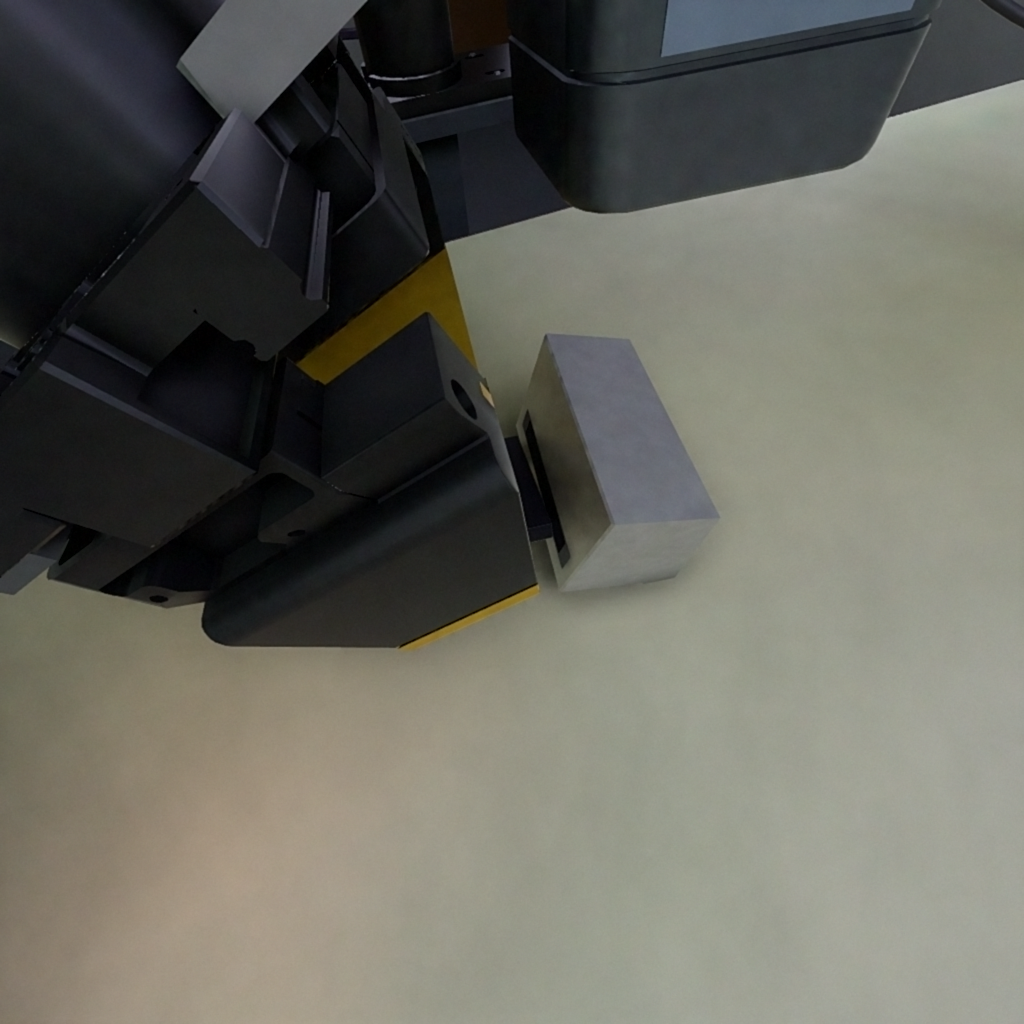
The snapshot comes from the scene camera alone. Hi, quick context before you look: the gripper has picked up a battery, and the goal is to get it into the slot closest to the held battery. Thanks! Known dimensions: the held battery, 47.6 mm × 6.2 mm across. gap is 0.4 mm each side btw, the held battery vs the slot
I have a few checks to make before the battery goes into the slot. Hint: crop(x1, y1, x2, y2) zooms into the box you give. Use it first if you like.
crop(390, 370, 630, 610)
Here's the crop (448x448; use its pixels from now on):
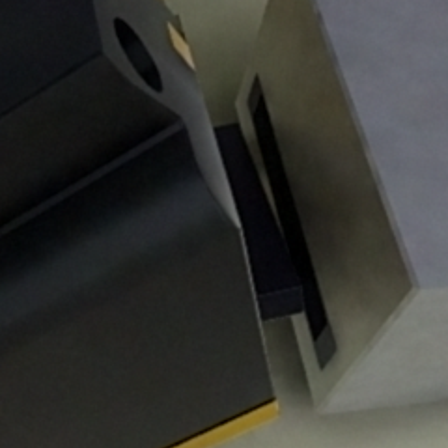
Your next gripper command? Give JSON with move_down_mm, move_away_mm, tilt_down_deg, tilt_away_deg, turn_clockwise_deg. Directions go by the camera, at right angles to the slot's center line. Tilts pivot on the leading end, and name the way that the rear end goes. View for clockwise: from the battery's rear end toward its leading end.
{"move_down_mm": 0.6, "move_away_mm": -0.9, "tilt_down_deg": -10, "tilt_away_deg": -12, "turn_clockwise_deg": 18}
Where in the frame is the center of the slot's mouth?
(286, 209)
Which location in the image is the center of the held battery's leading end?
(268, 206)
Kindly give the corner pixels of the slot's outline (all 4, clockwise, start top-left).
(261, 92), (328, 323), (314, 343), (252, 118)
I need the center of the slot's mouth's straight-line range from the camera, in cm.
13.9 cm
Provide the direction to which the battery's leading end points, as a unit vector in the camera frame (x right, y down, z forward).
[0.98, -0.21, 0.06]
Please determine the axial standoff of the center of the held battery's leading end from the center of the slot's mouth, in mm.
3 mm
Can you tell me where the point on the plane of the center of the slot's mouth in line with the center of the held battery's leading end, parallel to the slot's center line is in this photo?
(284, 206)
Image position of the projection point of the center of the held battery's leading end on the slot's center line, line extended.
(270, 210)
